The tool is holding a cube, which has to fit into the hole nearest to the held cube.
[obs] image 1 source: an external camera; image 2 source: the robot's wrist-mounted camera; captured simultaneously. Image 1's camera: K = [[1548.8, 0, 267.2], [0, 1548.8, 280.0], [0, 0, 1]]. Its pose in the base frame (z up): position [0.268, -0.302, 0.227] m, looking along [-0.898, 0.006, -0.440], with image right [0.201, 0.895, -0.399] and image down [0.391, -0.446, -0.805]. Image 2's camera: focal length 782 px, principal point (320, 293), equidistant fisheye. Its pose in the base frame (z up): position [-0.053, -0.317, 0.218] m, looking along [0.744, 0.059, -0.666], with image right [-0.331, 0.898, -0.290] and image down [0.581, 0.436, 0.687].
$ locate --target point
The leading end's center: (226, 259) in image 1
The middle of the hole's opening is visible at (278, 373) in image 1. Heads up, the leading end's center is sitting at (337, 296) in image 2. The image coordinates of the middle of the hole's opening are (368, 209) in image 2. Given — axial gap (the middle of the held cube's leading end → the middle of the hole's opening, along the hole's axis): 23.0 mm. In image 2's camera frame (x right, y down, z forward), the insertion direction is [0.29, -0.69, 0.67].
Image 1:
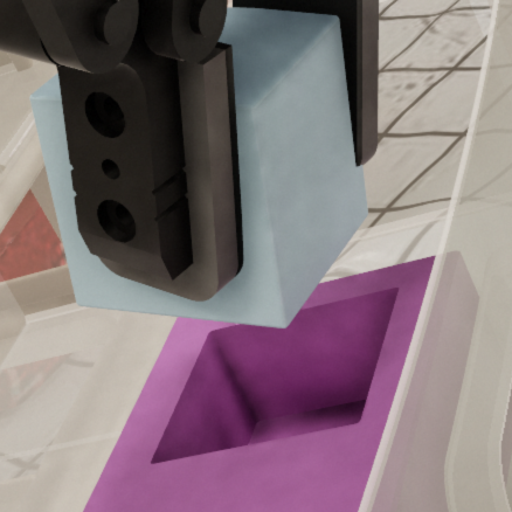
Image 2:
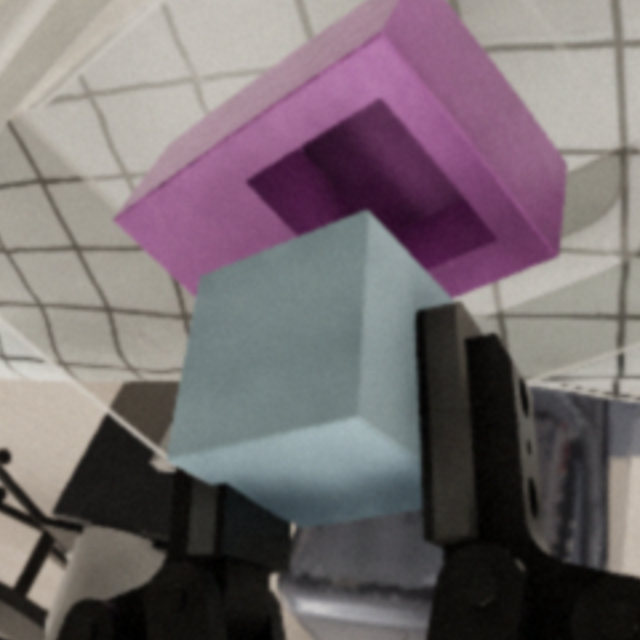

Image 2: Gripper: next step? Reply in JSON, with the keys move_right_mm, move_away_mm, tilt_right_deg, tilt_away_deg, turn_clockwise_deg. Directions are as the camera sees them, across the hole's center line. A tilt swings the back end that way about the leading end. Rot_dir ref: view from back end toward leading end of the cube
{"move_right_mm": -0.7, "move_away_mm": -1.6, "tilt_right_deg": -15, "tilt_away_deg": -6, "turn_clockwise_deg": -9}
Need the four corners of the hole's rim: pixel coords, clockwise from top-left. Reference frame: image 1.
(209, 331), (399, 286), (359, 422), (149, 464)
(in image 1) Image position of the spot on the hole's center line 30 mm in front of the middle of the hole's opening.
(201, 222)
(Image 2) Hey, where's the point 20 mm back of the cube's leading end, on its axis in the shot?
(330, 398)
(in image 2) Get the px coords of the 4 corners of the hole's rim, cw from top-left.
(244, 181), (380, 97), (498, 239), (358, 299)
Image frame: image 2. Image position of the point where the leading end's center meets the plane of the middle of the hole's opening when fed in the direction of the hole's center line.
(369, 216)
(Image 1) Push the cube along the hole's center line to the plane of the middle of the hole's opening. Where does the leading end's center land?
(284, 374)
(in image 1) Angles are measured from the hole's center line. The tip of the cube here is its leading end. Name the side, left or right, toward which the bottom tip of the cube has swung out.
left
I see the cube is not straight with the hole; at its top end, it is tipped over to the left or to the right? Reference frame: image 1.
It is tipped to the right.
